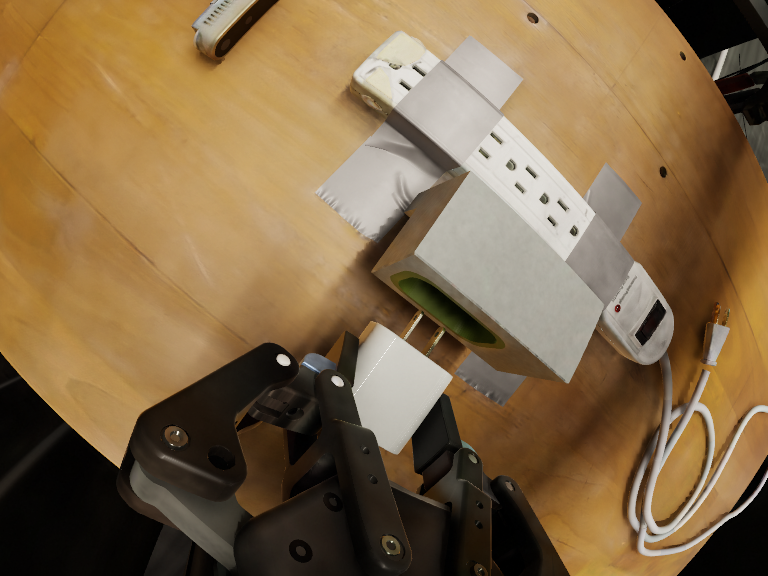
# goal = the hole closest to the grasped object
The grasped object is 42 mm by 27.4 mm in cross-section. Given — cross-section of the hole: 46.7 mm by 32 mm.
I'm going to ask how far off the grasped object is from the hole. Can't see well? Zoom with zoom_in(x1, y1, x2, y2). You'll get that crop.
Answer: zoom_in(320, 240, 560, 480)
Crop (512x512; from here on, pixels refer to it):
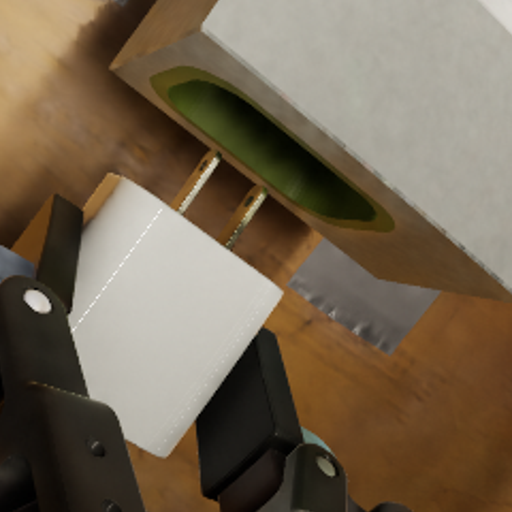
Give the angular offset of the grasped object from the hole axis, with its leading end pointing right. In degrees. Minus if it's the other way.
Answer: 2
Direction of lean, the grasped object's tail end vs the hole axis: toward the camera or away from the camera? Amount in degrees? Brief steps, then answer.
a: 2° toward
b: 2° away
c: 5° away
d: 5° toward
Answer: If it were straight, the grasped object would be seen about 76° from end-on
It's seen about 81° from end-on
Its tail end leans 81 - 76 = 5° away from the camera, so its leading end points toward the camera
So: c
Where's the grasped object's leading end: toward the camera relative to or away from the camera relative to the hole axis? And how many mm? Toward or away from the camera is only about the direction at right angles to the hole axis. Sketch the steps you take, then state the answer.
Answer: Leading end at [240, 169], hole at [270, 154]
Gap along the axis ≈ 3.6 mm
Pushed straight in, it lands at [249, 155]
Its miss has a component of 11.6 px away from the camera
Scale that way ≈ 1.33 px/mm
Offset = 11.6 / 1.33 = 8.7 mm
So: away, 8.7 mm
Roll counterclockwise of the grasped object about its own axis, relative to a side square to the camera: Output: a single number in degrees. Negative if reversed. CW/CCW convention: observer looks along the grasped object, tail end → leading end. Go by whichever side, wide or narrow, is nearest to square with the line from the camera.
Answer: -20
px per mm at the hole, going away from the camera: 1.4
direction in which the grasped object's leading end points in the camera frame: [0.58, -0.80, 0.16]
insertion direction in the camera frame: [0.56, -0.79, 0.24]
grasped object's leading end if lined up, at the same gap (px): [261, 169]
